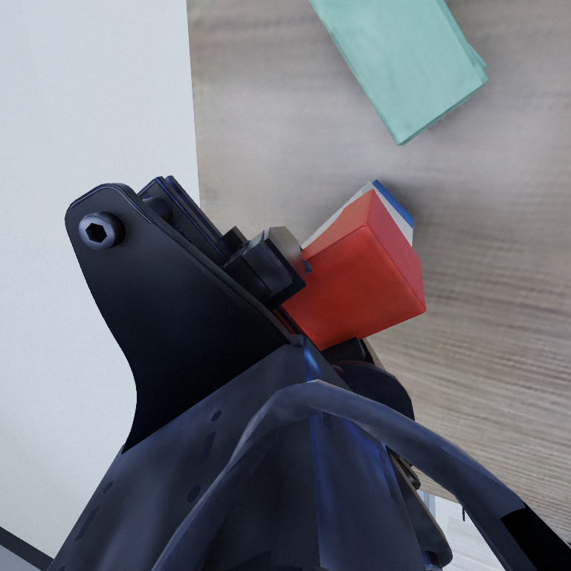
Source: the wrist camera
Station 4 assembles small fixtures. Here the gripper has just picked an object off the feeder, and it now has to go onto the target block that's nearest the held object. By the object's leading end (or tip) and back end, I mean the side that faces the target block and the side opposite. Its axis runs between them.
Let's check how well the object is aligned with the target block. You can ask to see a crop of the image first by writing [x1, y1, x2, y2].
[210, 80, 520, 390]
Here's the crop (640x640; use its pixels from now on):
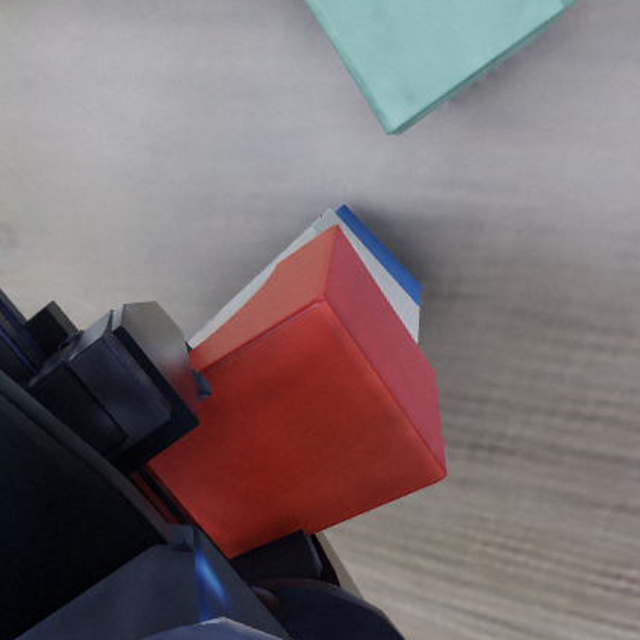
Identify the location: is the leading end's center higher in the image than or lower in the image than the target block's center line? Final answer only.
higher
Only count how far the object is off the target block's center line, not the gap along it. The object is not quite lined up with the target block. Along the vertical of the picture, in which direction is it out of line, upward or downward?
Upward
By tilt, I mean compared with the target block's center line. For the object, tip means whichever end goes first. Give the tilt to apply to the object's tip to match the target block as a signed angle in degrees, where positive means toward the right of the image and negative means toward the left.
+5°
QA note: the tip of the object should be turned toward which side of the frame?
Right
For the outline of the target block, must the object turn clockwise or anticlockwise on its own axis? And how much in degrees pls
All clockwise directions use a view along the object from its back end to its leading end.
anticlockwise, 9°
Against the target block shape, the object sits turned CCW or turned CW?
CW
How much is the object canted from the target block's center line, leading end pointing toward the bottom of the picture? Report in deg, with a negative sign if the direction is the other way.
-9
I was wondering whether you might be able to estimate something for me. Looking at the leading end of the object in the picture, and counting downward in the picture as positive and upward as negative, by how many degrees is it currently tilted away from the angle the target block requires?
-9°
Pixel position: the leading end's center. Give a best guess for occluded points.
[233, 390]
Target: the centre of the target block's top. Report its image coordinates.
[244, 386]
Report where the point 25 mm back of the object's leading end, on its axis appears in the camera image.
[202, 471]
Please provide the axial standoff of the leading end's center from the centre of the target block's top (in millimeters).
18.4 mm
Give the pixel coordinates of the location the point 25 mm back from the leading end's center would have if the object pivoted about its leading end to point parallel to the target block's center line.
[189, 446]
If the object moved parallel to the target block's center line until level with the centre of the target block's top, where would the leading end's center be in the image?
[257, 359]
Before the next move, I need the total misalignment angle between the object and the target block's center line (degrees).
10°
